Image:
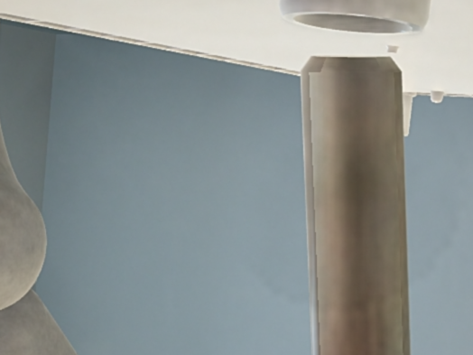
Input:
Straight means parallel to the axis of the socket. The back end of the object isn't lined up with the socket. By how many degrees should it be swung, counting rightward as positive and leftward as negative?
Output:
-6°
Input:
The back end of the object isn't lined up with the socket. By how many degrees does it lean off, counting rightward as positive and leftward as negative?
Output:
+6°
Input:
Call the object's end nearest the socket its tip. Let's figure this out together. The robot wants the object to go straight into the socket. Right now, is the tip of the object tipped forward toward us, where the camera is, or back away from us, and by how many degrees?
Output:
Forward toward us, 12 degrees.
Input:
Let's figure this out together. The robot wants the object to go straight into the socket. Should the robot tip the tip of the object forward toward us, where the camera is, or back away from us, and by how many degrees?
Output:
Back away from us, 12 degrees.
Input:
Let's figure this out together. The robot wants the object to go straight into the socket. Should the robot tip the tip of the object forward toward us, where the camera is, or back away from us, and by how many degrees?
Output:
Back away from us, 12 degrees.
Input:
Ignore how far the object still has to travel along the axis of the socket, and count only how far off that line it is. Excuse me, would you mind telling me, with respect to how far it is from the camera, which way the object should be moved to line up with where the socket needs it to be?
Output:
Nearer the camera
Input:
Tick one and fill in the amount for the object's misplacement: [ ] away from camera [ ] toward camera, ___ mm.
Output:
Away from camera, 2 mm
